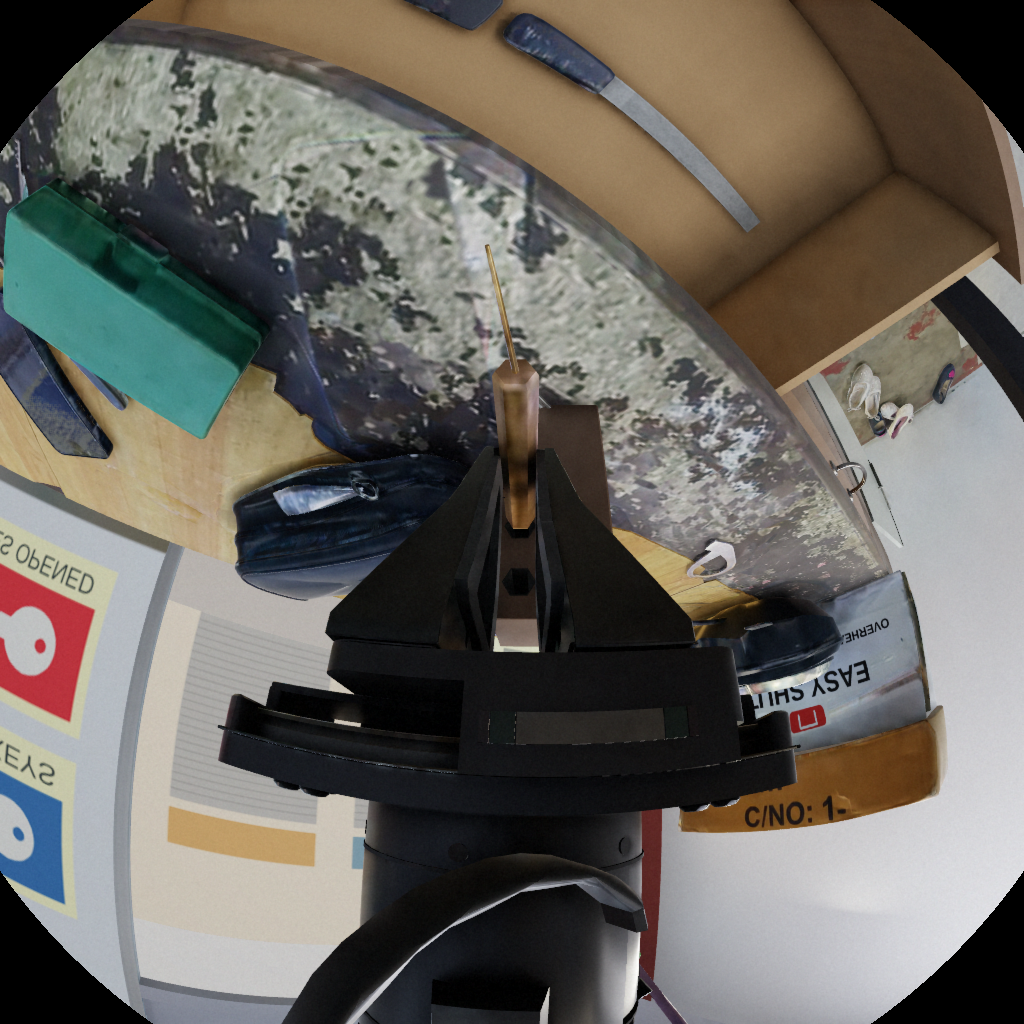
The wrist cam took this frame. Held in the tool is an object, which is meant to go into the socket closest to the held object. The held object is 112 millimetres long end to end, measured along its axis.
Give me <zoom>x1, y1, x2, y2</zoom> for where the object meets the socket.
<zoom>470, 440, 600, 570</zoom>
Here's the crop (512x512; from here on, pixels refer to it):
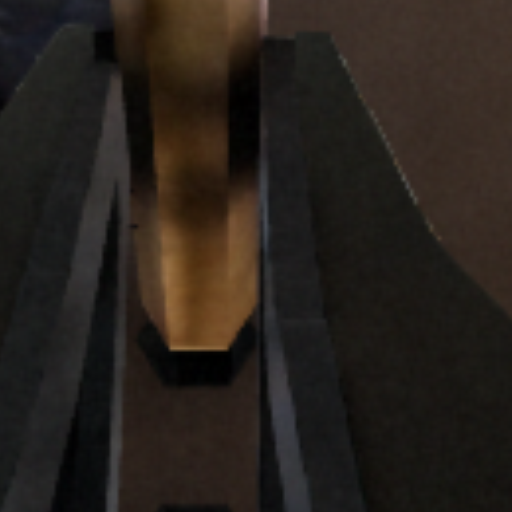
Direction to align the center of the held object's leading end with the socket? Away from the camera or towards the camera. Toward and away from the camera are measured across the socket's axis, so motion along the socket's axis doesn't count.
away
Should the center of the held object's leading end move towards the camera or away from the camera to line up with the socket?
away
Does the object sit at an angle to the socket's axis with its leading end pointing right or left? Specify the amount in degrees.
left, 0.8°
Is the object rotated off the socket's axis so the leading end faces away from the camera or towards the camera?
away
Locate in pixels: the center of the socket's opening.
(198, 339)
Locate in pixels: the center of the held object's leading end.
(199, 310)
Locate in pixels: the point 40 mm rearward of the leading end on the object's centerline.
(188, 83)
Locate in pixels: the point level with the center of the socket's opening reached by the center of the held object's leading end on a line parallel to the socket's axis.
(203, 359)
